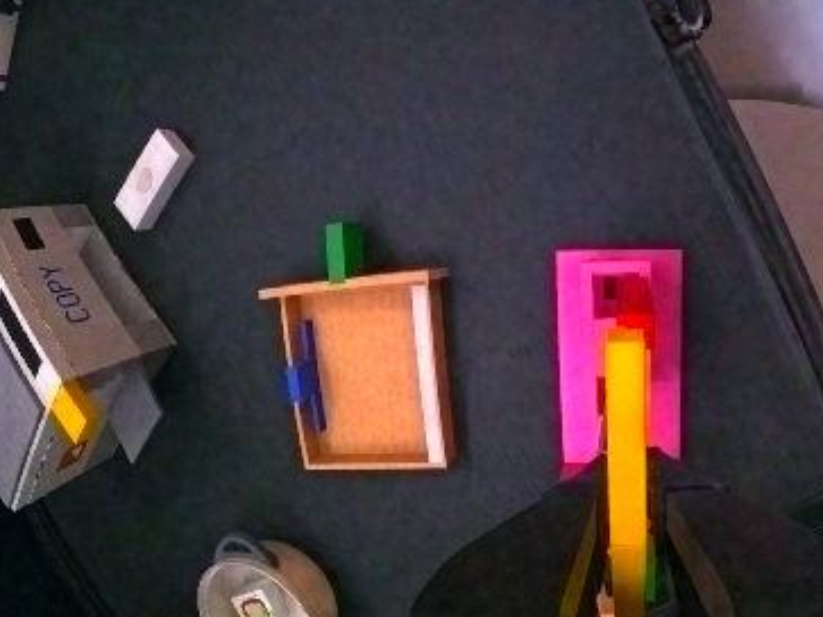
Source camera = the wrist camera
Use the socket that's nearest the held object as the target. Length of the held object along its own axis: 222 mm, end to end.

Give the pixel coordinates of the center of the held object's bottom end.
(632, 292)

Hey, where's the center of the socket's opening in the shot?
(615, 296)

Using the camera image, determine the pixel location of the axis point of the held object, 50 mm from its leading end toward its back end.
(634, 324)

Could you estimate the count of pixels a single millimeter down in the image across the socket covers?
2.0

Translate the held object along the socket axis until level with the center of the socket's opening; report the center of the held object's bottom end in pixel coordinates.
(632, 291)

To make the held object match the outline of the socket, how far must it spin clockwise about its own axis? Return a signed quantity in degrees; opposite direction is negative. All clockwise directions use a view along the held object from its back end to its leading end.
0

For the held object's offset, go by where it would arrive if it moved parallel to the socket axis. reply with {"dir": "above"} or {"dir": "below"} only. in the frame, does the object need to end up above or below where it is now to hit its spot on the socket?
{"dir": "below"}

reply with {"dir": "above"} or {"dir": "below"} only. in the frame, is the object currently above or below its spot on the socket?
{"dir": "above"}

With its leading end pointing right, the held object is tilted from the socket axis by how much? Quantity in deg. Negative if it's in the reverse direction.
-1

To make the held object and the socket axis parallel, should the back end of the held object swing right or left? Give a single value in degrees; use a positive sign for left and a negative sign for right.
1

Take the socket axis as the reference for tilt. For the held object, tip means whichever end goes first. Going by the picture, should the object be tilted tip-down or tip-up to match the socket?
tip-down

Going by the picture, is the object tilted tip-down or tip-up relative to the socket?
tip-up

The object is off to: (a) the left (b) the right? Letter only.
b

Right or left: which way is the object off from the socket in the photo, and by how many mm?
Right, 8.1 mm
